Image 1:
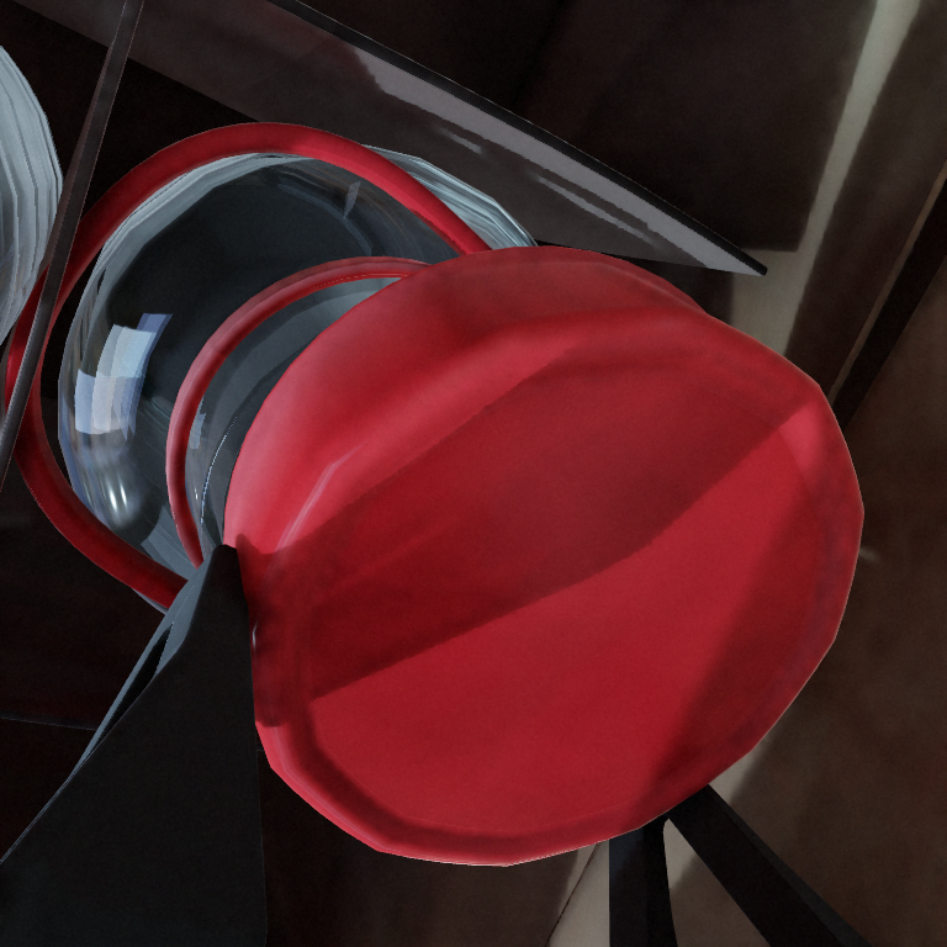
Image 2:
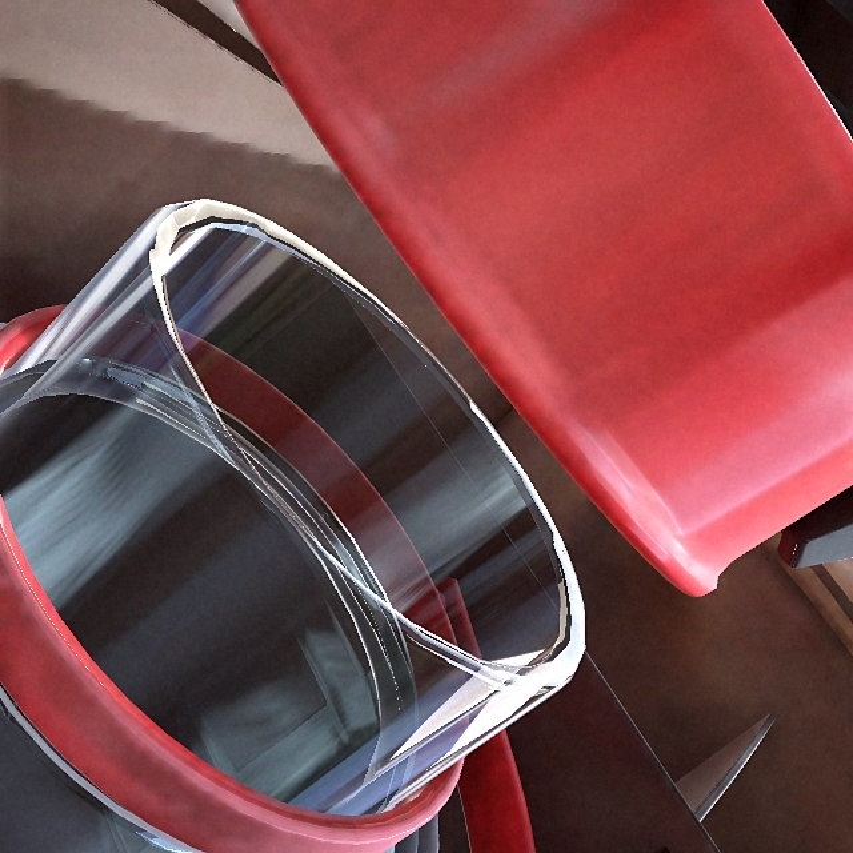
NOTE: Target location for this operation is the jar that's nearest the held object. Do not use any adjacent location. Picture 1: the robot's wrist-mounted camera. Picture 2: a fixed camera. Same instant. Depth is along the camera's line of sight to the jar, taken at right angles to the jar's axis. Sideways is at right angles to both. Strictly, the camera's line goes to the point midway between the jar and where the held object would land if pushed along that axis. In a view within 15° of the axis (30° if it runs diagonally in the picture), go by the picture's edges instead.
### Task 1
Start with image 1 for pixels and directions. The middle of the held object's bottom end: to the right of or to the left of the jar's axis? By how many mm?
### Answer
right, 13.0 mm
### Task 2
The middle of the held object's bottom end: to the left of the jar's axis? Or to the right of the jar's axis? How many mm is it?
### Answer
right, 13.0 mm
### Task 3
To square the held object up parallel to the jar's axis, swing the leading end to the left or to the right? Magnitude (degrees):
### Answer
left, 7°
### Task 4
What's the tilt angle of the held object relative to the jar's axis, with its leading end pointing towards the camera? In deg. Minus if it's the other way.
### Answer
1
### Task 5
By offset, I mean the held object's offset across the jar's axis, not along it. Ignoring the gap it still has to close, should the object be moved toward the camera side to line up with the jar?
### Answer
No
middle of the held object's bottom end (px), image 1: [511, 526]
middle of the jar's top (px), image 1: [425, 520]
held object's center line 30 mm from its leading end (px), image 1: [570, 614]
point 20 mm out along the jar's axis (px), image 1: [455, 558]
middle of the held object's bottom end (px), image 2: [475, 271]
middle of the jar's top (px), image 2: [393, 422]
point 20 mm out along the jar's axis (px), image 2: [483, 343]
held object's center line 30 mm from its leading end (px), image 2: [649, 139]
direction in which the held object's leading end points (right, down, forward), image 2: [-0.79, 0.57, 0.22]
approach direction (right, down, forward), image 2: [-0.72, 0.62, 0.31]
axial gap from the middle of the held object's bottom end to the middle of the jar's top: 28.2 mm
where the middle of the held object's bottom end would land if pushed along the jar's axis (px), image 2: [340, 393]
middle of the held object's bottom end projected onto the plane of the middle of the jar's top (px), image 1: [461, 476]
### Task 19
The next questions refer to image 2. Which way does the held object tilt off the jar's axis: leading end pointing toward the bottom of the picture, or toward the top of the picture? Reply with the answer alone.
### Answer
up
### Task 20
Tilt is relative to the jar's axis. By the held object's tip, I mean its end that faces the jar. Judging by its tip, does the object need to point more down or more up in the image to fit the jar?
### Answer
down
